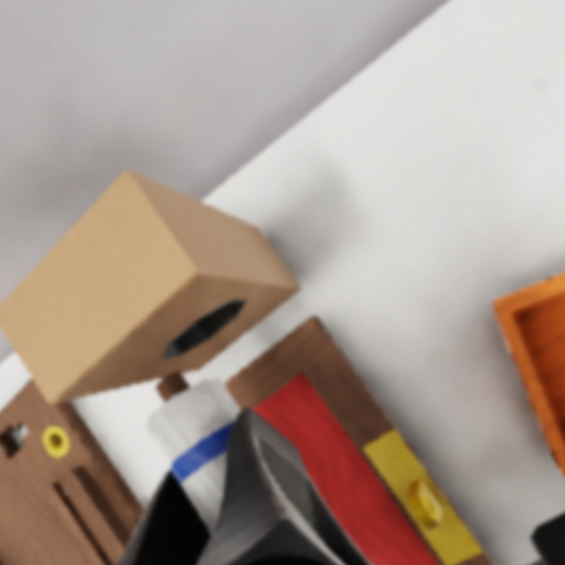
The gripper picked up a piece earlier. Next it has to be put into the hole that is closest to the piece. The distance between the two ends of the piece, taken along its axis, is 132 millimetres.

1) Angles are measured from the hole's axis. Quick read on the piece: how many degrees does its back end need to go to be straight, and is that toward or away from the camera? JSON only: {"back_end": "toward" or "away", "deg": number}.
{"back_end": "away", "deg": 4}

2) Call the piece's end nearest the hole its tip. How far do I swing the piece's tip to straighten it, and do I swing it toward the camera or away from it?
4°, toward the camera

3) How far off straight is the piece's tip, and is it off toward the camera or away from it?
4°, away from the camera

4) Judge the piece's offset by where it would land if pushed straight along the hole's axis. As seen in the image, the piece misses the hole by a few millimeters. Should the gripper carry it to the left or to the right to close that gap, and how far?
To the right, 17.3 mm
